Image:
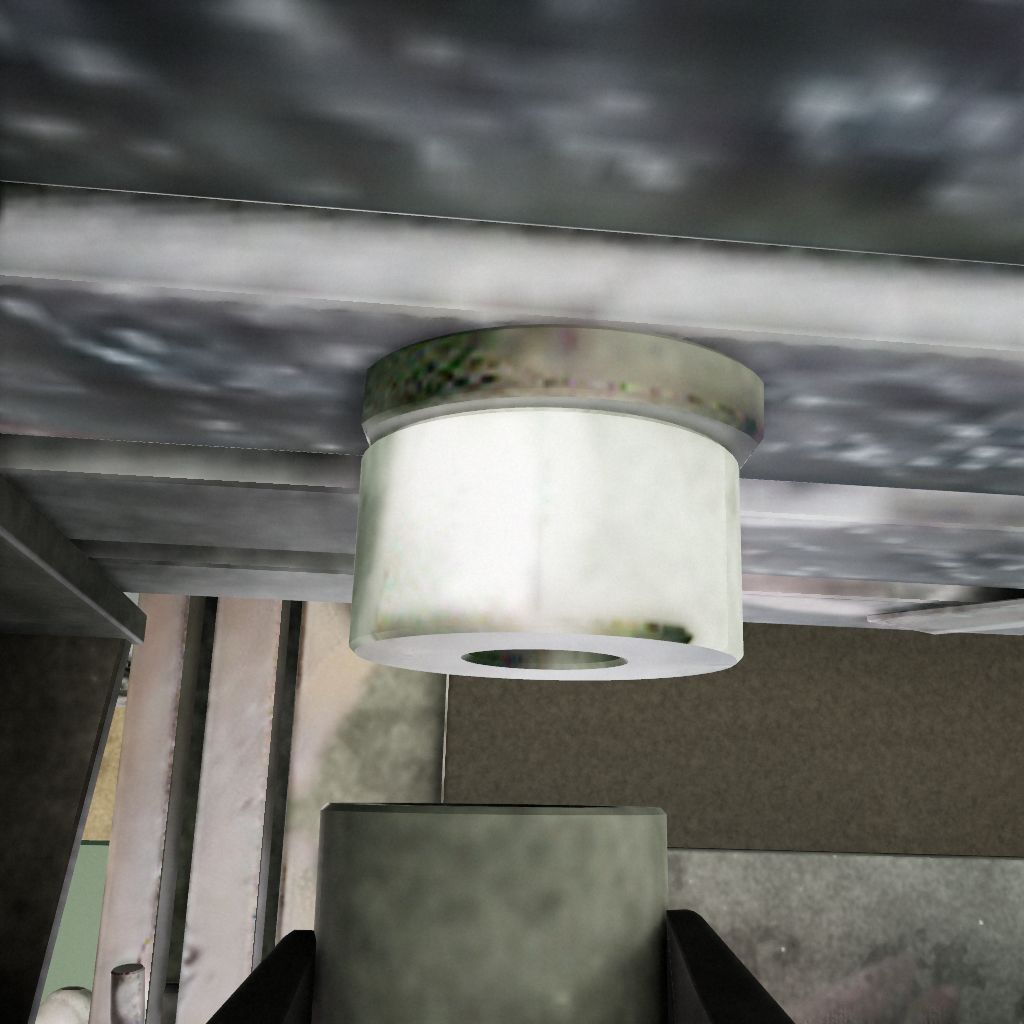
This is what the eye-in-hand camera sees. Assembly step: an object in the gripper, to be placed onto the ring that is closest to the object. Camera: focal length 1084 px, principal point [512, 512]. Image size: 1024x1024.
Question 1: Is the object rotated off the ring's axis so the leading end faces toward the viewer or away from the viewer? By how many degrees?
0°
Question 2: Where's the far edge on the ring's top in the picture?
[540, 680]
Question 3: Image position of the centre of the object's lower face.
[494, 805]
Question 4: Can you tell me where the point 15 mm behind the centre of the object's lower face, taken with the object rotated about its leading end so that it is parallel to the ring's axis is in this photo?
[488, 966]
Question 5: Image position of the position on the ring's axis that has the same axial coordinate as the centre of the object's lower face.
[540, 806]
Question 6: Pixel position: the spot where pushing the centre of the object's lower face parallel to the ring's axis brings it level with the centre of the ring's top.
[499, 658]
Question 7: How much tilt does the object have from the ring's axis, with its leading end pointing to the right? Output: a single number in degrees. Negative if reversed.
-1
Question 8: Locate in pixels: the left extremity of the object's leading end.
[323, 802]
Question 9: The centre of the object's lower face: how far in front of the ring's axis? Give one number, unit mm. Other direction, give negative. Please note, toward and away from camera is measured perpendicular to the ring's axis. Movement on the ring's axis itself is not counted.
0.4
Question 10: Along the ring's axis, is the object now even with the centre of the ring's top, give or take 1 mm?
No
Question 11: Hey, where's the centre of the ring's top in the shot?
[544, 660]
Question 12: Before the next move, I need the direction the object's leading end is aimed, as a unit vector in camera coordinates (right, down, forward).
[0.01, -0.97, 0.25]
